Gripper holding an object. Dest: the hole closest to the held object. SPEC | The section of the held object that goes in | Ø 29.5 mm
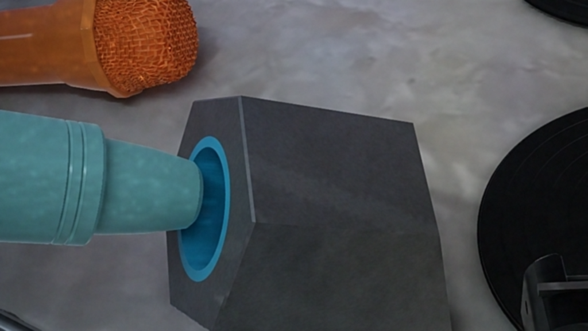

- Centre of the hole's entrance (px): (201, 208)
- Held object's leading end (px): (193, 195)
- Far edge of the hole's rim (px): (181, 206)
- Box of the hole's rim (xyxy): [180, 146, 225, 270]
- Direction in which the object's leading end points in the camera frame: [0.89, 0.11, 0.45]
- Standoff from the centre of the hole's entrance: 2 mm
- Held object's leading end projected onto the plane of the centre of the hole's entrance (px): (199, 195)
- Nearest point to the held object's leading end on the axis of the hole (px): (194, 207)

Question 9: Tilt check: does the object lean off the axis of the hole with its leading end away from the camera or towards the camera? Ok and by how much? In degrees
0 deg

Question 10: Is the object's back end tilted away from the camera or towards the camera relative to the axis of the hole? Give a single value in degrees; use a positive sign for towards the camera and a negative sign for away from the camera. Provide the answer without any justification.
0

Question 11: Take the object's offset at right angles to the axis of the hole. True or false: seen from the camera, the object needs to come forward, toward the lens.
True

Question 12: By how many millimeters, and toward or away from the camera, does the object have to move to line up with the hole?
2 mm toward the camera.

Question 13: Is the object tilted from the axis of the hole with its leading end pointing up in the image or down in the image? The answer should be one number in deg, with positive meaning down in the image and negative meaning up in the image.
1
